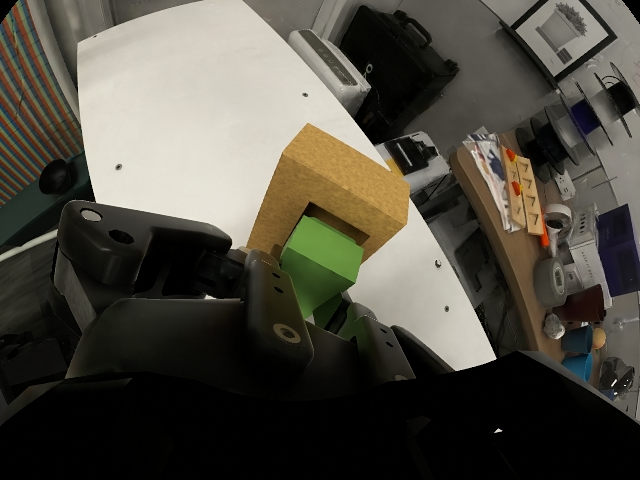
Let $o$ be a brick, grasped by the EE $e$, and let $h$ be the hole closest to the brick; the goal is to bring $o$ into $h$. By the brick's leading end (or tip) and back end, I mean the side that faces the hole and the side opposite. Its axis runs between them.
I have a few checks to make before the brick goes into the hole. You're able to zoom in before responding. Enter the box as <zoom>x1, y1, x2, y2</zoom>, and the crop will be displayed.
<zoom>240, 160, 420, 340</zoom>
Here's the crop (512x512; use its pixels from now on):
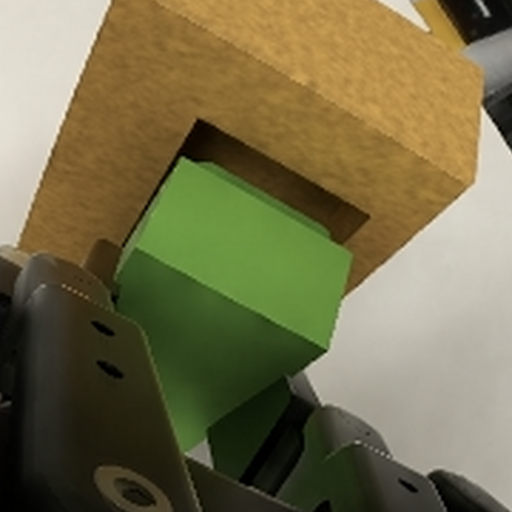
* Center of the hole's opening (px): (209, 264)
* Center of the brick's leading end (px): (202, 275)
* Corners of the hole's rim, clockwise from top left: (198, 117), (372, 216), (217, 364), (91, 298)
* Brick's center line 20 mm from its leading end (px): (167, 359)
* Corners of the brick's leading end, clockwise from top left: (199, 153), (338, 232), (204, 361), (100, 306)
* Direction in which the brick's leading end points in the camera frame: [0.29, -0.72, 0.63]
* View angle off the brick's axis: 55 deg
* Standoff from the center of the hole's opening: 1.9 mm
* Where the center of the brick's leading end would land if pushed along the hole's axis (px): (205, 268)
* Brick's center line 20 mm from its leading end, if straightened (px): (167, 359)

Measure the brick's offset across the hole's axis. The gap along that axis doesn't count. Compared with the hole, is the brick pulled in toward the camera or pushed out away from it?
Pushed out

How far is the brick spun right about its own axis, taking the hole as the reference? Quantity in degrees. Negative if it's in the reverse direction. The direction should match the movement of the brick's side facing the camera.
0

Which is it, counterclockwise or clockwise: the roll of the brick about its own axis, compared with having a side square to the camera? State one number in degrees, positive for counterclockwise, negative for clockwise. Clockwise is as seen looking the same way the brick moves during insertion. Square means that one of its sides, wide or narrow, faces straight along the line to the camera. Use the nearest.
-10
